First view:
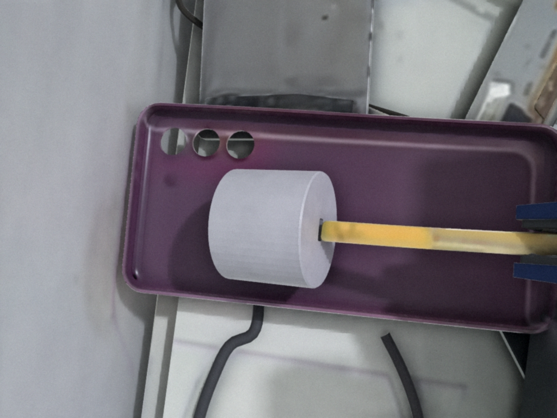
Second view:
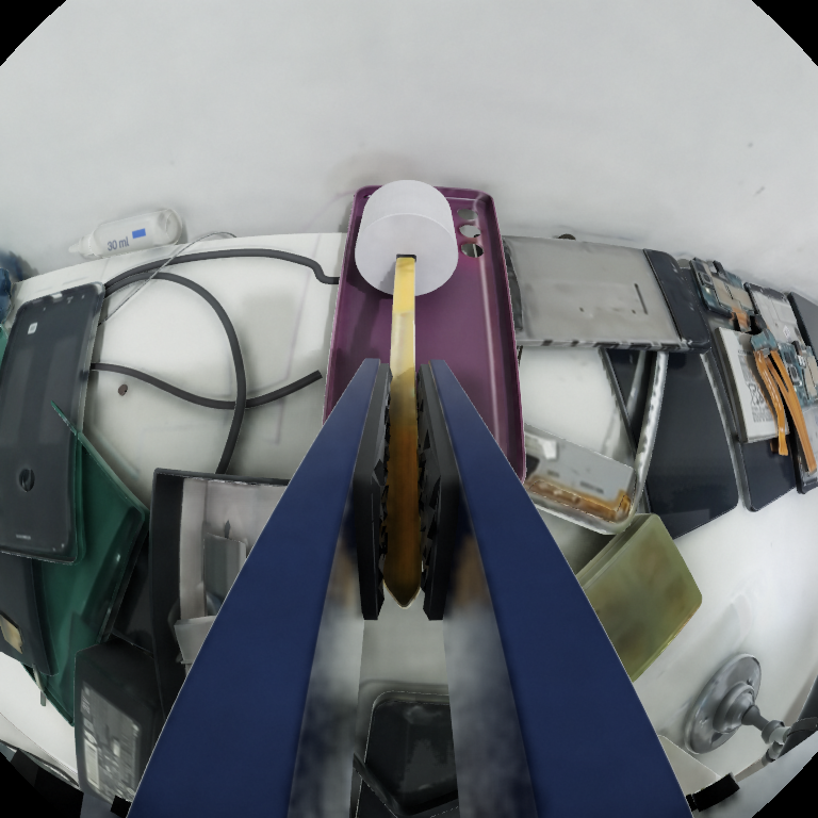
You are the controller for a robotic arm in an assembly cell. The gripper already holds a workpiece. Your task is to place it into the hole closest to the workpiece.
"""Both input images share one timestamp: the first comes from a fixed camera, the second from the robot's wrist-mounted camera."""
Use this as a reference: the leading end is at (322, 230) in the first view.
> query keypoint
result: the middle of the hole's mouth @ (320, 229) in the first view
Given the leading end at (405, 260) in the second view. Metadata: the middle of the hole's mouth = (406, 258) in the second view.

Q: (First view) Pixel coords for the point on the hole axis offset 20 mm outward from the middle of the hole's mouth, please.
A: (382, 234)
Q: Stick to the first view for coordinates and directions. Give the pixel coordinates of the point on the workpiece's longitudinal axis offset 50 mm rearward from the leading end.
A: (488, 241)
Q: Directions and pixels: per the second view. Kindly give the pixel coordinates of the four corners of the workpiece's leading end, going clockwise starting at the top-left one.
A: (396, 257), (414, 256), (414, 263), (396, 264)
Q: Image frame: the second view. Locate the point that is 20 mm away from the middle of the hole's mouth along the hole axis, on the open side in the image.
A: (405, 293)
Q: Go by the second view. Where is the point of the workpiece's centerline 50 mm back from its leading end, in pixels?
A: (403, 352)
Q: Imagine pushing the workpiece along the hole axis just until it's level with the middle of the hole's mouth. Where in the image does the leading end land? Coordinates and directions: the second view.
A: (405, 259)
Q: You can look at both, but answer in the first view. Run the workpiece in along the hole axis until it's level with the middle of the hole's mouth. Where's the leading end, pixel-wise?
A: (320, 230)
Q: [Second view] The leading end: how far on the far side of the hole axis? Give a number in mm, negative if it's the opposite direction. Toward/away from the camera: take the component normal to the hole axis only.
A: 0
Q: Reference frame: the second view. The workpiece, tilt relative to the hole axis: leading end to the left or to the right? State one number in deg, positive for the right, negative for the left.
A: 0
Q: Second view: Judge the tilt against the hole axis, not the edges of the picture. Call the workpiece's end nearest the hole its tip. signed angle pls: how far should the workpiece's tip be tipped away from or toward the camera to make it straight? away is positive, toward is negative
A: -7°
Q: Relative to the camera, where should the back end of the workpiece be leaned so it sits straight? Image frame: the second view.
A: Away from the camera
